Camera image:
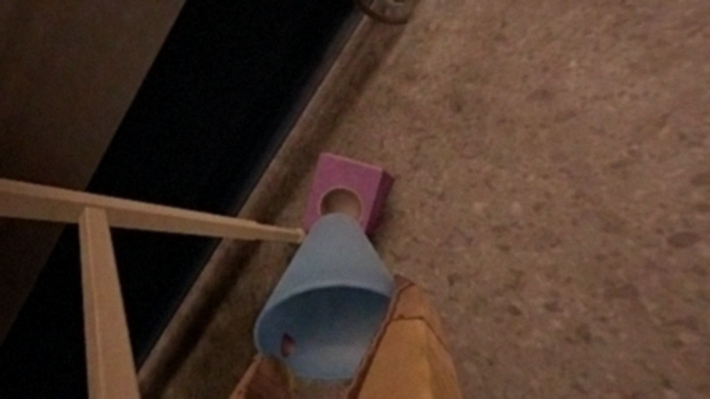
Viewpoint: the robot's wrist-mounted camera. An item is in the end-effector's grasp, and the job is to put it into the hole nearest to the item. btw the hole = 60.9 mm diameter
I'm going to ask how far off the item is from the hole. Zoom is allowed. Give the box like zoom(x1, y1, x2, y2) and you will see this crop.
zoom(200, 70, 490, 360)
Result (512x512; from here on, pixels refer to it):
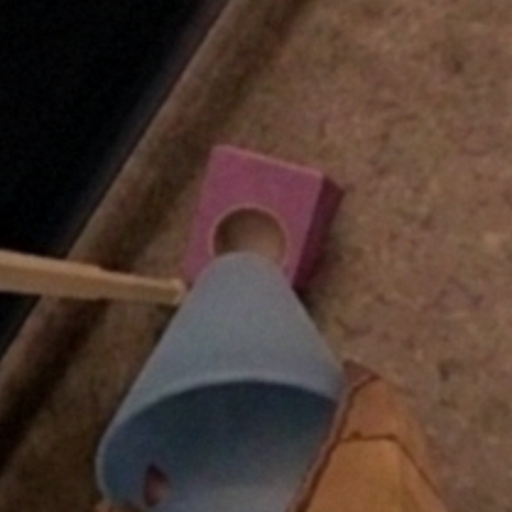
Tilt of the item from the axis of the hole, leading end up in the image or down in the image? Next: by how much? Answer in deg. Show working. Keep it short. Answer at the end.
Leading end at [241, 286]
50 mm back along its center line: [241, 366]
If it were straight, that would be at [222, 332]
The difference has a component of 36.6 px down in the image
At about 2.47 px/mm, that's 36.6 / 2.47 = 14.8 mm
Its tail end leans asin(14.8 / 50) = 17° that way, so its leading end points up in the image
Final answer: up, 17°
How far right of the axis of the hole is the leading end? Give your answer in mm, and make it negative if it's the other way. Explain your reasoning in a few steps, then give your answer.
Leading end at [241, 286], hole at [249, 244]
Gap along the axis ≈ 143.7 mm
Pushed straight in, it lands at [266, 227]
Its miss has a component of 17.6 px right
Scale that way ≈ 1.23 px/mm
Offset = 17.6 / 1.23 = 14.3 mm
Final answer: 14.3
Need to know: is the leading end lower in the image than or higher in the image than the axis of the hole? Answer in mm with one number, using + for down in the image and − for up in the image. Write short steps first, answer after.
Leading end at [241, 286], hole at [249, 244]
Gap along the axis ≈ 143.7 mm
Pushed straight in, it lands at [266, 227]
Its miss has a component of 17.8 px up in the image
Scale that way ≈ 1.21 px/mm
Offset = 17.8 / 1.21 = 14.7 mm
Final answer: -14.7
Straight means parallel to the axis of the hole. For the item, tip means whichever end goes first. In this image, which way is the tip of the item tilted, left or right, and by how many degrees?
Left, 8 degrees
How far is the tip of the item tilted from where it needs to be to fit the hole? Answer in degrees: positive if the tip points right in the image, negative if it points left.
-8°
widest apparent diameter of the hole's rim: 75 px
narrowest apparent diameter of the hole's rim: 72 px
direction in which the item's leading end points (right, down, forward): [-0.07, -0.48, 0.87]
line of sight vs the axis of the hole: 16°
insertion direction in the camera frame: [0.07, -0.20, 0.98]
